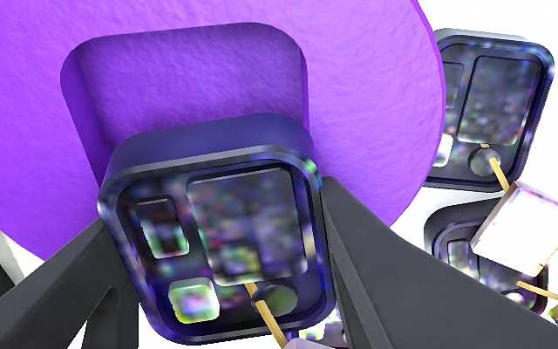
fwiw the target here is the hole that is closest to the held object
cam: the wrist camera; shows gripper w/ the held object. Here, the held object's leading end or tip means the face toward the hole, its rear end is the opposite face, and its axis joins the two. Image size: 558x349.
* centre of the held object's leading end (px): (228, 218)
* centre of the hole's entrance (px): (200, 153)
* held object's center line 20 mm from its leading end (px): (227, 290)
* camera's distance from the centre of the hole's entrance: 10.6 cm
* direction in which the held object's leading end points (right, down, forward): [-0.07, -0.58, 0.81]
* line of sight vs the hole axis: 38.5 degrees
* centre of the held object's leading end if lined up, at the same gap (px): (199, 159)
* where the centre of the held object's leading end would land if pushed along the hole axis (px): (228, 211)

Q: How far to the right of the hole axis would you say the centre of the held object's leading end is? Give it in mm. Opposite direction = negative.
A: 5.9

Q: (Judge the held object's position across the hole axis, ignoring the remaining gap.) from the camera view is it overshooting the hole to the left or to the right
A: to the right

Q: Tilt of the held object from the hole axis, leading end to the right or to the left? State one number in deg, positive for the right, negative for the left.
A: 1.2

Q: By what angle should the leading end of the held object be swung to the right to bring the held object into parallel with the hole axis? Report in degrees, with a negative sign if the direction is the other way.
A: -1.2

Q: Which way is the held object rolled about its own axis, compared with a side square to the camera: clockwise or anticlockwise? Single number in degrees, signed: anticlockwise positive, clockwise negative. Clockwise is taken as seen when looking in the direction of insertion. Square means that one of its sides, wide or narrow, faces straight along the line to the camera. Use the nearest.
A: 12.5

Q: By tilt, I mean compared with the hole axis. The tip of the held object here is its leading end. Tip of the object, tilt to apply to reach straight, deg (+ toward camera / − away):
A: 4.9°

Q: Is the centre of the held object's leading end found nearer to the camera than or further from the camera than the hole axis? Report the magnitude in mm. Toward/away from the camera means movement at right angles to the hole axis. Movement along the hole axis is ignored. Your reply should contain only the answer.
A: further, 15.9 mm

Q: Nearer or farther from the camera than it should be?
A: farther

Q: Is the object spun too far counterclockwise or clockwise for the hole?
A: Counterclockwise

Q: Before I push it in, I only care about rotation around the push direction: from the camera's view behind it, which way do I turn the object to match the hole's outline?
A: Clockwise
